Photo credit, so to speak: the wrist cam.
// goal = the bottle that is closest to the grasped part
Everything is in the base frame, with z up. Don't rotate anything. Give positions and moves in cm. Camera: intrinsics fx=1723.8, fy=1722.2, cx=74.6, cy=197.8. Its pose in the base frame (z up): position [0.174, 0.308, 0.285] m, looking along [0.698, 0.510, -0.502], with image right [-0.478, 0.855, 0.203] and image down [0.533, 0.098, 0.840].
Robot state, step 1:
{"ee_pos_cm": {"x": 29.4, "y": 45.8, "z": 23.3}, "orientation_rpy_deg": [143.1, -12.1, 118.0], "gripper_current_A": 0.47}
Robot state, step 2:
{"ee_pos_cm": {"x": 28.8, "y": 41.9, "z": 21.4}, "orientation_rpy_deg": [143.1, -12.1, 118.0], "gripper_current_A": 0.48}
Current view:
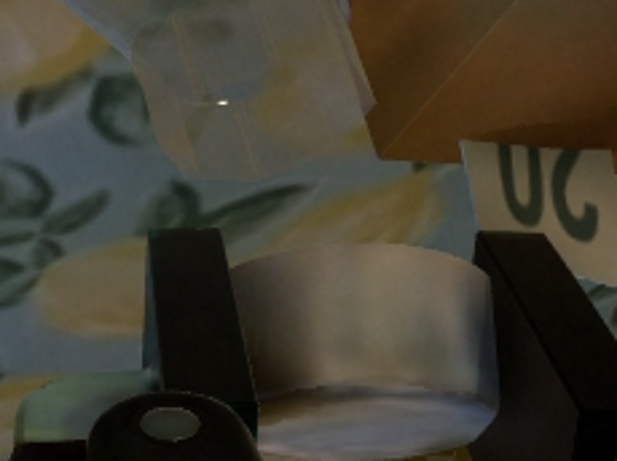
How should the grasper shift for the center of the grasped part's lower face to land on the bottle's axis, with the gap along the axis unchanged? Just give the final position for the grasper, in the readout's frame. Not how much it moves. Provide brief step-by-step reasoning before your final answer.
Now at {"x": 28.8, "y": 41.9, "z": 21.4}
Move by {"x": 0.1, "y": -0.2, "z": 0.0}
x: 28.8 + 0.1 = 28.9
y: 41.9 - 0.2 = 41.7
z: 21.4 + 0.0 = 21.4
=> {"x": 28.9, "y": 41.7, "z": 21.4}

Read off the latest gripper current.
0.48 A

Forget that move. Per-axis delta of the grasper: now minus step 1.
{"x": -0.6, "y": -3.9, "z": -1.9}
